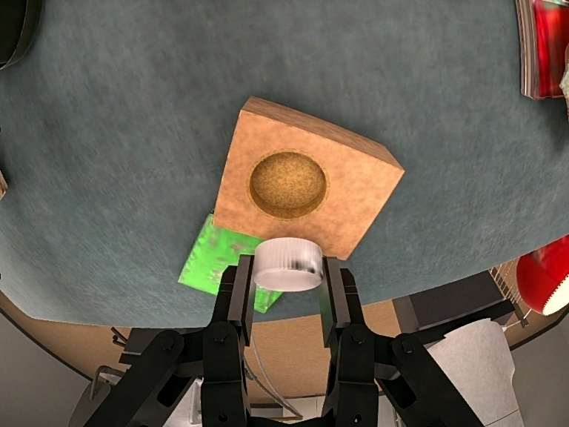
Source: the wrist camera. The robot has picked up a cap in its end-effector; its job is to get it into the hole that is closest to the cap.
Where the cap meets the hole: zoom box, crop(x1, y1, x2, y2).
crop(120, 110, 360, 350)
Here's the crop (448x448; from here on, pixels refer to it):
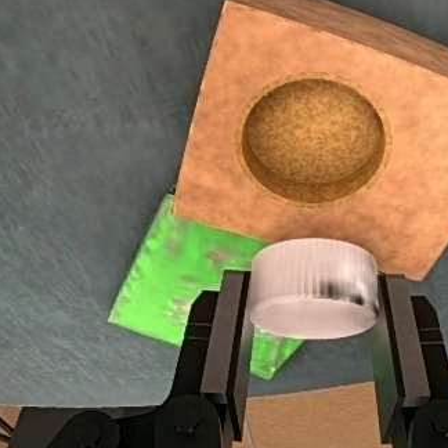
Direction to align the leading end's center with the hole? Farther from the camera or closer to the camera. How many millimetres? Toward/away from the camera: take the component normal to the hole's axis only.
23 mm closer
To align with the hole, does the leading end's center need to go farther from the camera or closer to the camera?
closer
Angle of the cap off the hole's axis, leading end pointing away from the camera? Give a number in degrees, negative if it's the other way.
-20.2
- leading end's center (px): (314, 263)
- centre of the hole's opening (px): (313, 145)
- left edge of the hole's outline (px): (241, 145)
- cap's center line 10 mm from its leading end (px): (313, 299)
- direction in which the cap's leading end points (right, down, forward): [0.02, -0.83, 0.55]
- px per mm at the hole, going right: 3.9
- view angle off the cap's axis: 64.7°
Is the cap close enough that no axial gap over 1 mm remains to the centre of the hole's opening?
no
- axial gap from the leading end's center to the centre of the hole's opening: 19 mm
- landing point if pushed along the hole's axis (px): (314, 216)
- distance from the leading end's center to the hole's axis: 23 mm
